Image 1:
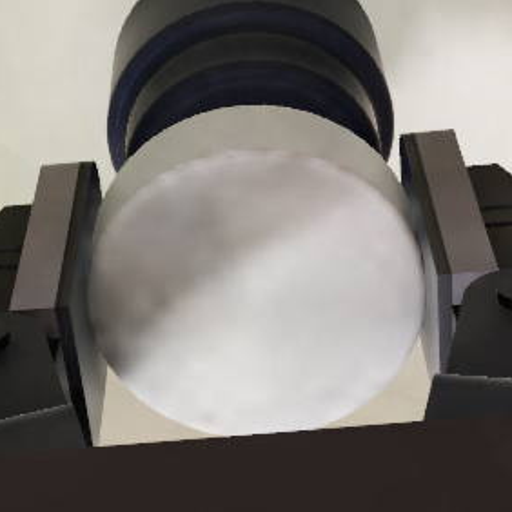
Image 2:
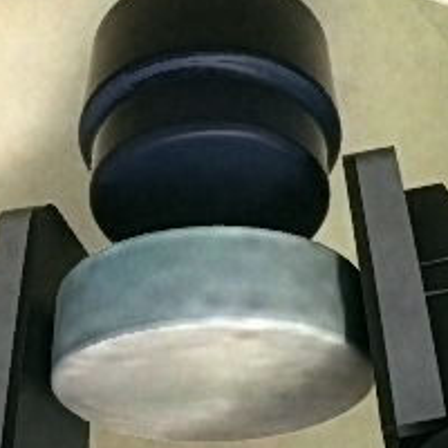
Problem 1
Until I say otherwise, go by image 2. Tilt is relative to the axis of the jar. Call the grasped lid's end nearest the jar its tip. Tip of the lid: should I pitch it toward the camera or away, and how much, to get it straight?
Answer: Away, 4°
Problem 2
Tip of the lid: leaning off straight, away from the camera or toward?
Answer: Toward
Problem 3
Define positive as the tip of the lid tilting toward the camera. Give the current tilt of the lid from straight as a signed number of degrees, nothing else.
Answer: 4
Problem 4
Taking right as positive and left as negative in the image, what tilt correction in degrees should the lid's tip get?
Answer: 2°
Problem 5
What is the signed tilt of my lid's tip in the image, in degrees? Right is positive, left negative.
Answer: -2°
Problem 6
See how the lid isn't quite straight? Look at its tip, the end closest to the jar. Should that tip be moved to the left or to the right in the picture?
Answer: Right
